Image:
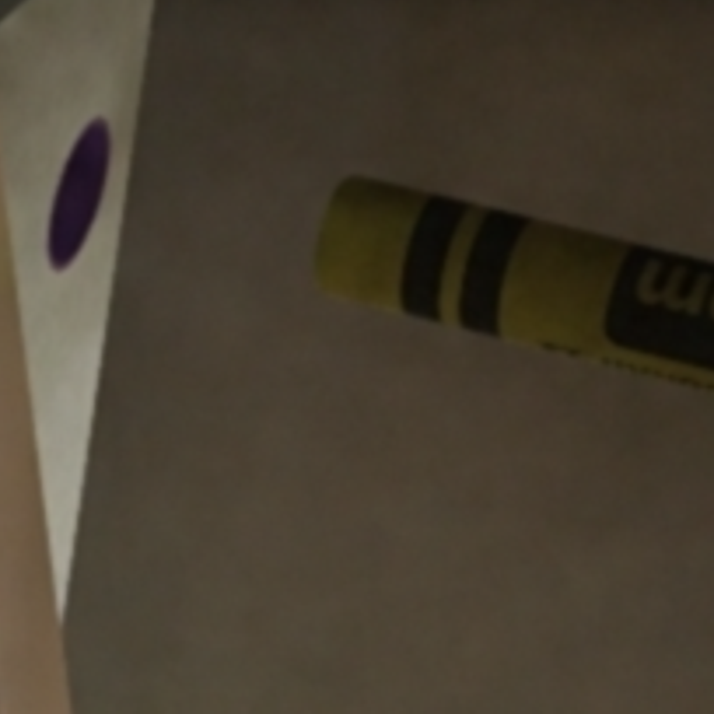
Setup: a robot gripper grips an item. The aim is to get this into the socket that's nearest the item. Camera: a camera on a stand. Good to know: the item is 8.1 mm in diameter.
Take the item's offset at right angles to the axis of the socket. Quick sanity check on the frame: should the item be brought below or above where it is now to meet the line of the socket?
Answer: Below
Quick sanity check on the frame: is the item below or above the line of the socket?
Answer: Above
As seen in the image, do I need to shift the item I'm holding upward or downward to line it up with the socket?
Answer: downward
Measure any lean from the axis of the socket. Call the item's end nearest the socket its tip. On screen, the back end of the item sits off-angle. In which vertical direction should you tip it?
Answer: Down
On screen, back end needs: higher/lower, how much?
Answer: Lower, 2°
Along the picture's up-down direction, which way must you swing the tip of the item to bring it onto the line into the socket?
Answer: Upward
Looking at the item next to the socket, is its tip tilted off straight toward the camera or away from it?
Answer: Its tip is tilted off away from the camera.
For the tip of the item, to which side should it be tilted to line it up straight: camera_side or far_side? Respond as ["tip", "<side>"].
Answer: ["tip", "camera_side"]
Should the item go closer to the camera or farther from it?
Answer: Closer
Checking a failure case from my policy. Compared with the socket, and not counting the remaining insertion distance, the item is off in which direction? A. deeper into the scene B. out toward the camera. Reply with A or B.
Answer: A
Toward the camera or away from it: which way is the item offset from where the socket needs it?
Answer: Away
